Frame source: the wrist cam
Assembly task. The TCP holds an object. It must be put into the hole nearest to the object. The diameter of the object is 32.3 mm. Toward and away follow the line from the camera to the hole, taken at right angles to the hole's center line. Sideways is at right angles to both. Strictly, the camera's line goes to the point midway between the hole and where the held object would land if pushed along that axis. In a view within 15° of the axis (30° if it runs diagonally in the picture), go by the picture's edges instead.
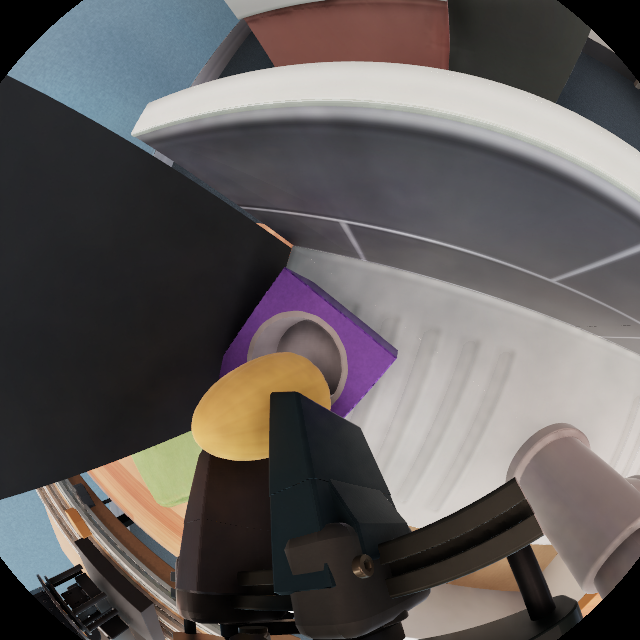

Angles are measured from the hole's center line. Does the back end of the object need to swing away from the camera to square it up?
No

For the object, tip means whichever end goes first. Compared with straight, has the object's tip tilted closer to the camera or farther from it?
Closer to the camera.

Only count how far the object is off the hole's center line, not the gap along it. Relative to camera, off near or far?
Far

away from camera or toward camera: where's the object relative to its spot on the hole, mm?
away from camera, 5.3 mm

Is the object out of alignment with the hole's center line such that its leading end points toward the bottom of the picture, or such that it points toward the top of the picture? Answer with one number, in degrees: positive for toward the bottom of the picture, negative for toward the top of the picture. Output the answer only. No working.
3
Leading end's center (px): [287, 397]
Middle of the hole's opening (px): [293, 365]
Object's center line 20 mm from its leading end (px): [255, 411]
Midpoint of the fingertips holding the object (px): [269, 428]
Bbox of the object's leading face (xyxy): [249, 352, 331, 440]
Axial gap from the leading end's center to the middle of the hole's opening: 4.8 mm
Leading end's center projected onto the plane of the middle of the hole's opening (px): [292, 394]
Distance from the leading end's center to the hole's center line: 10.9 mm
